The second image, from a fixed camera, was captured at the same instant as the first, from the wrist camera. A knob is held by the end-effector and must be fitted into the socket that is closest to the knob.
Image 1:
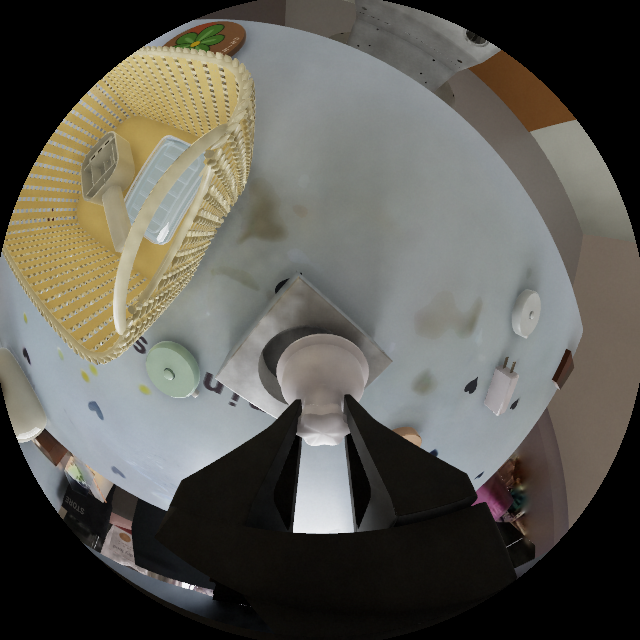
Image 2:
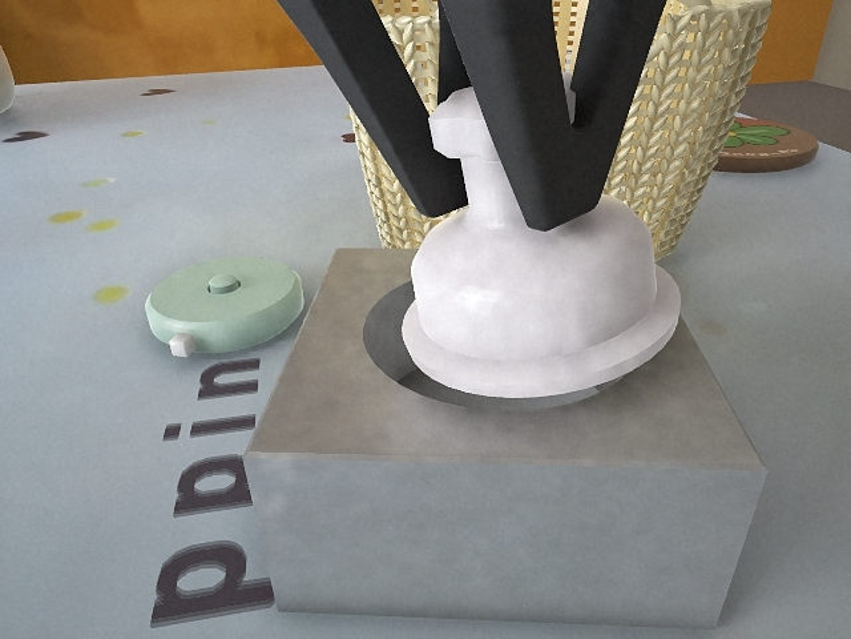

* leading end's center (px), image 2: [536, 316]
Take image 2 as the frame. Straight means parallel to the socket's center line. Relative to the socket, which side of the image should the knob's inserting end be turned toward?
Left
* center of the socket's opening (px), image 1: [305, 370]
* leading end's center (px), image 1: [322, 373]
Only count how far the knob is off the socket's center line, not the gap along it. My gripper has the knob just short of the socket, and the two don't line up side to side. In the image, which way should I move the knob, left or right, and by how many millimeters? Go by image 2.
Left, 7.5 mm
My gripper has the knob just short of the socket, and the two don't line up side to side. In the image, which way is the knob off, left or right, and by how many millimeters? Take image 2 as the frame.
Right, 7.5 mm
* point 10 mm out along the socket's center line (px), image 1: [307, 379]
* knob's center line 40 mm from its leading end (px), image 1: [322, 427]
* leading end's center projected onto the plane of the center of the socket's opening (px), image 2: [534, 341]
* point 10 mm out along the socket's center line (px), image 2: [500, 282]
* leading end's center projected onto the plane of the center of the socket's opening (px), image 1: [321, 368]
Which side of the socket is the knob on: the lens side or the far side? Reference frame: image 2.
the lens side
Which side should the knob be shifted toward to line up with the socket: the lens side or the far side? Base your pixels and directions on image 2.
the far side
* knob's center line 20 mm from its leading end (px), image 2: [522, 222]
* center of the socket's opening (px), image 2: [498, 324]
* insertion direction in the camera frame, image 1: [-0.13, -0.29, 0.95]
